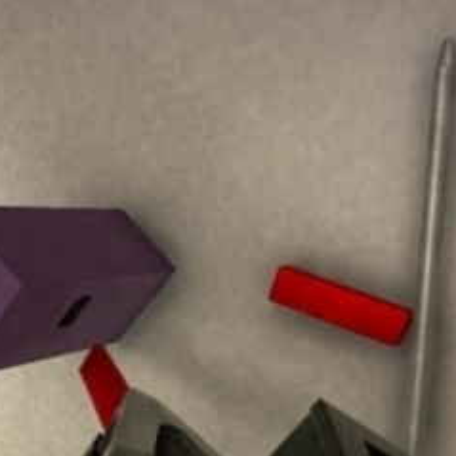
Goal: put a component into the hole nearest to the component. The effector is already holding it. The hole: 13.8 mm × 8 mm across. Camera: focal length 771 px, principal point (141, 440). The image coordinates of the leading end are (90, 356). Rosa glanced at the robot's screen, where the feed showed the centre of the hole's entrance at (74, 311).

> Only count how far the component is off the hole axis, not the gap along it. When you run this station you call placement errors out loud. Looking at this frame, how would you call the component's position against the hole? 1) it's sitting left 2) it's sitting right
1
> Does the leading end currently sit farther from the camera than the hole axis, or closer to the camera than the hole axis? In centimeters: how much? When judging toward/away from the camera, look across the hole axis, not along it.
farther, 0.52 cm
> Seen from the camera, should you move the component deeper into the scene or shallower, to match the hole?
Shallower
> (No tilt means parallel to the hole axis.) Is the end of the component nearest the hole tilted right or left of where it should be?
right
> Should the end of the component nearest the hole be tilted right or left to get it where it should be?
left
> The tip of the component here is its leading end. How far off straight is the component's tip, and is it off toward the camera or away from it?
25°, away from the camera
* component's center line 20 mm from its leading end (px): (114, 402)
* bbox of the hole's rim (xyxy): [57, 295, 91, 328]
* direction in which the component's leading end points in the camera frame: [-0.39, -0.72, 0.57]
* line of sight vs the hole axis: 69 deg
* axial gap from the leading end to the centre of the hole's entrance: 1.22 cm
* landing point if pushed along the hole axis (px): (65, 327)
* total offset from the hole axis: 0.74 cm
